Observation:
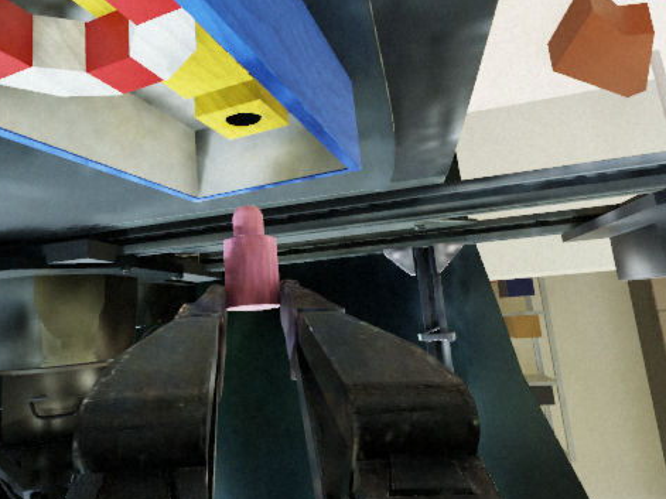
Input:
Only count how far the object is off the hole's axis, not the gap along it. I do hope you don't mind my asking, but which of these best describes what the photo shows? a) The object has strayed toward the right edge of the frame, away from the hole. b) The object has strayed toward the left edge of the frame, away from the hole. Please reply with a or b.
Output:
b

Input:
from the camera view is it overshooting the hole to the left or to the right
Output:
to the left

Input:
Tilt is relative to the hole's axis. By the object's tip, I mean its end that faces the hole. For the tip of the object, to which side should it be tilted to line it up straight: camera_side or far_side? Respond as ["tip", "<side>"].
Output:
["tip", "camera_side"]

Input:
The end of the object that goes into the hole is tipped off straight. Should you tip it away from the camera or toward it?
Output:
toward

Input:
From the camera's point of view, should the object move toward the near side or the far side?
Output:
Toward the near side.
